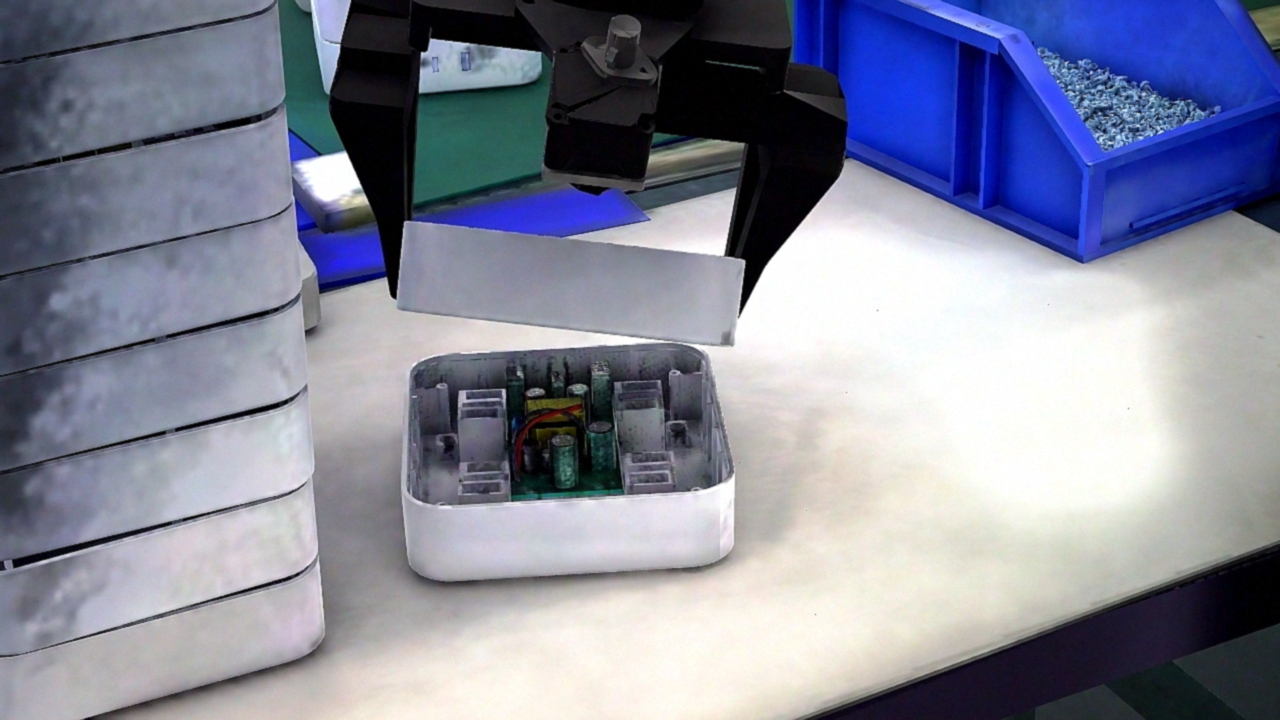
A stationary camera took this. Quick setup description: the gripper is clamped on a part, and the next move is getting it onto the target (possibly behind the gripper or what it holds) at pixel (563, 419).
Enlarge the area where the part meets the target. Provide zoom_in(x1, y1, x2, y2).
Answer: zoom_in(260, 70, 860, 670)
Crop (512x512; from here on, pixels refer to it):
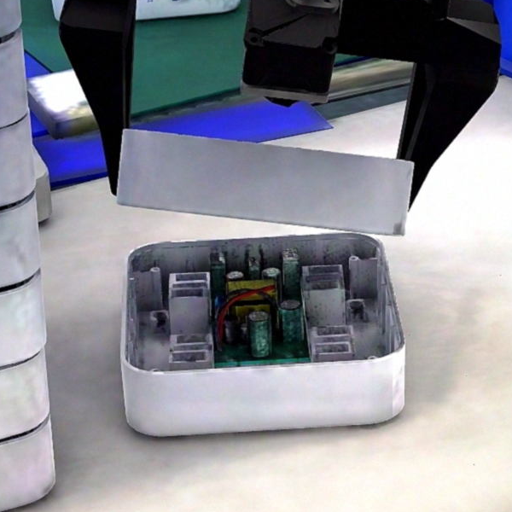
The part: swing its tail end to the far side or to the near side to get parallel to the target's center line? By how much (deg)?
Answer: Near side, 25.9°
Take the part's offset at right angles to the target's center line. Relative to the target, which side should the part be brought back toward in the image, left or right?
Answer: Left
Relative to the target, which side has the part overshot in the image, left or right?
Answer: Right
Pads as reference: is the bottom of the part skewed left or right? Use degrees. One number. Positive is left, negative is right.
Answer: 0.0
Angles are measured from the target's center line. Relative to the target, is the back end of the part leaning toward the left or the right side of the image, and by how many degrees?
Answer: Toward the right side, 8.9 degrees
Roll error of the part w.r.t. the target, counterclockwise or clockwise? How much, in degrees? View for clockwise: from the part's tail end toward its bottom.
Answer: Clockwise, 1.6°
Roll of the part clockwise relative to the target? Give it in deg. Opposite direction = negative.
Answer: 1.6
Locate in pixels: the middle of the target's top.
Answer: x=258, y=298
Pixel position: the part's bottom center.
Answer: x=257, y=219
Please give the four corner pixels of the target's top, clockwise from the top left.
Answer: x=123, y=242, x=381, y=228, x=410, y=360, x=118, y=377
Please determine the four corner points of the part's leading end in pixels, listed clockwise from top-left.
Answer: x=113, y=205, x=124, y=203, x=381, y=232, x=409, y=238
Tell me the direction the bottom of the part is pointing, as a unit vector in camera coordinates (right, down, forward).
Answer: [-0.11, 0.99, 0.02]
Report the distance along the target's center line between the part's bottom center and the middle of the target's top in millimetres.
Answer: 29.9 mm
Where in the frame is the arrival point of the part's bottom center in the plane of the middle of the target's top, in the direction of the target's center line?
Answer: x=261, y=297
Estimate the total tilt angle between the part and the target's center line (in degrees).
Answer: 27.3°
